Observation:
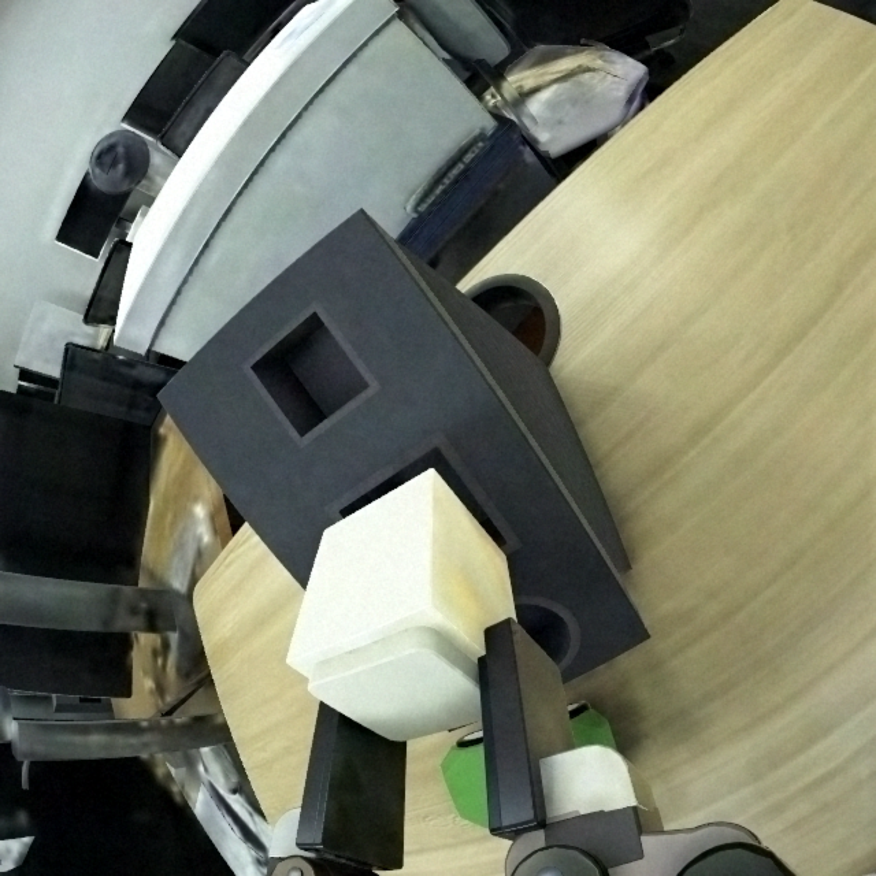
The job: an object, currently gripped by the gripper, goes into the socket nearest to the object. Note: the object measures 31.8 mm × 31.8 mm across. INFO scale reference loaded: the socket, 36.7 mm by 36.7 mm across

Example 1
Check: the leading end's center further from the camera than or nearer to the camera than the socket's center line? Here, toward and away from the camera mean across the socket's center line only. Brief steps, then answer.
Leading end at (416, 544), socket at (422, 528)
Gap along the axis ≈ 24.7 mm
Pushed straight in, it lands at (426, 503)
Its miss has a component of 24.6 px nearer to the camera
Scale that way ≈ 3.06 px/mm
Offset = 24.6 / 3.06 = 8.0 mm
Answer: Nearer
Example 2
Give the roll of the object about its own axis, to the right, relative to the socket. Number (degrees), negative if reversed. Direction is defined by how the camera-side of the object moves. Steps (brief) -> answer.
Across its leading end, its midline runs from (365, 570) to (472, 514)
Matched to the socket, that would run from (366, 570) to (471, 513)
So it's rolled about 1° to the right
Answer: +1
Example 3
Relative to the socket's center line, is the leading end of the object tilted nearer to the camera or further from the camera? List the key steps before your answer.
Leading end at (416, 544)
30 mm back along its center line: (410, 646)
If it were straight, that would be at (397, 621)
The difference has a component of 24.0 px further from the camera
At about 3.95 px/mm, that's 24.0 / 3.95 = 6.1 mm
Its rear end leans asin(6.1 / 30) = 12° that way, so its leading end points nearer to the camera
Answer: Nearer
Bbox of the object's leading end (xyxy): [323, 466, 506, 604]
